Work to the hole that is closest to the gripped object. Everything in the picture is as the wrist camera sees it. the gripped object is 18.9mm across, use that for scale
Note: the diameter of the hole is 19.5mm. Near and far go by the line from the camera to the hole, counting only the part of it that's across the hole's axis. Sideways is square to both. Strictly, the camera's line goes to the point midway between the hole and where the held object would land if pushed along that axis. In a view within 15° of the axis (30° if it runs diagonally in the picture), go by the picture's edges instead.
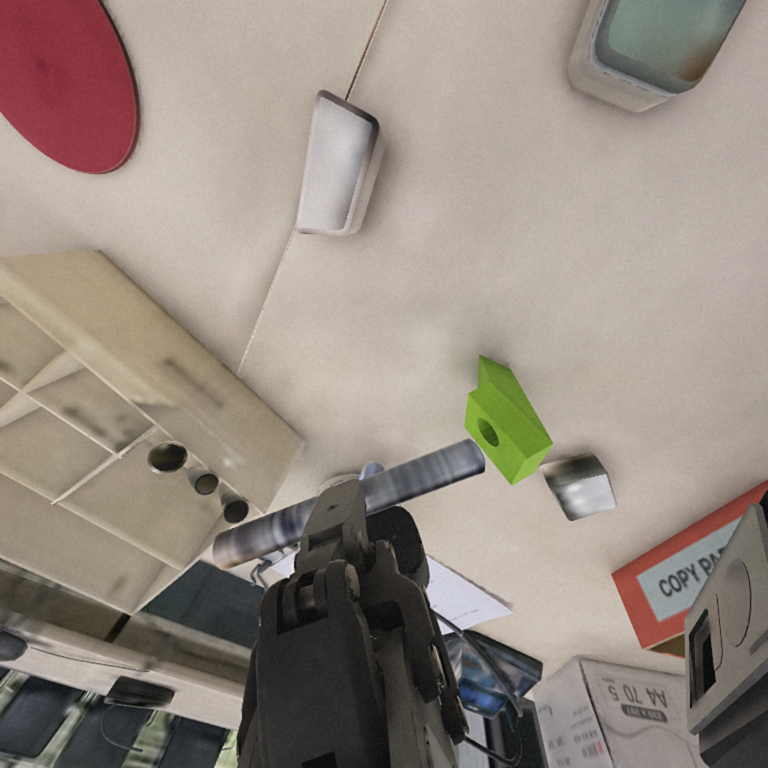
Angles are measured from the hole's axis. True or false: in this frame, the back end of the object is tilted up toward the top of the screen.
True
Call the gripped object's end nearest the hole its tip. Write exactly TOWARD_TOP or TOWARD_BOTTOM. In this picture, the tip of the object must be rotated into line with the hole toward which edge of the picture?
TOWARD_TOP
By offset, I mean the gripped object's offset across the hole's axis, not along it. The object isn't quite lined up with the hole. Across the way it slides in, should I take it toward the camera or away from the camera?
away
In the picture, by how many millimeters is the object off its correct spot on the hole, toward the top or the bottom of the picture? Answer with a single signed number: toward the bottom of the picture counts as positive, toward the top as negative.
+7.8 mm
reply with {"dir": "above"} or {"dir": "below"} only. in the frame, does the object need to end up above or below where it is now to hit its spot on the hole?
{"dir": "above"}
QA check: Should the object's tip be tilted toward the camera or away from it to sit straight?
The tip should be tilted 4.5° away from the camera.
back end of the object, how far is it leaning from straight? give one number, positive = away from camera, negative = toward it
+4.5°
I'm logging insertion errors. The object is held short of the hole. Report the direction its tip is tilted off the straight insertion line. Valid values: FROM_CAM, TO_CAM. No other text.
TO_CAM
